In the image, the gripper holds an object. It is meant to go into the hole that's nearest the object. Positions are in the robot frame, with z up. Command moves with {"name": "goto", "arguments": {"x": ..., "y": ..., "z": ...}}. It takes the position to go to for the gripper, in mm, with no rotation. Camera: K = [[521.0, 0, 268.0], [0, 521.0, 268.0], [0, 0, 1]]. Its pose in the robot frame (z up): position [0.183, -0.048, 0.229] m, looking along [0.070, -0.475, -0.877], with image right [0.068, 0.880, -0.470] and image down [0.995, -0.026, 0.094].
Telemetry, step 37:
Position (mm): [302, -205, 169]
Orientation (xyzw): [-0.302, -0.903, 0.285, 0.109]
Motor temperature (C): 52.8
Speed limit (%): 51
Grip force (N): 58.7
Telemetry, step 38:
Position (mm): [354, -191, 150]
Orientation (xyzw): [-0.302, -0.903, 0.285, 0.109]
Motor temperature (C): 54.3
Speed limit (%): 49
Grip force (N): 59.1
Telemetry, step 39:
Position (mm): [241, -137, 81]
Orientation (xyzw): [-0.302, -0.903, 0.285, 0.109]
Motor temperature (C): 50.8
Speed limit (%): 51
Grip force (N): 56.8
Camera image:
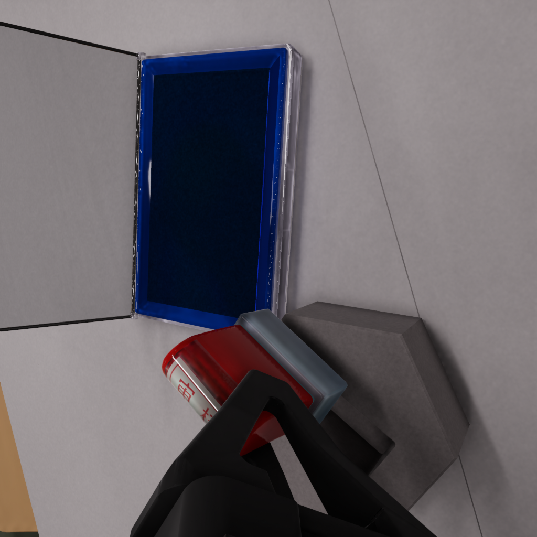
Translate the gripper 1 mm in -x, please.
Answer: {"name": "goto", "arguments": {"x": 240, "y": -137, "z": 81}}

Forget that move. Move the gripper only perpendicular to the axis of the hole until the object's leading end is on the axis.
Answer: {"name": "goto", "arguments": {"x": 268, "y": -126, "z": 81}}

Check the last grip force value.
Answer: 56.8 N
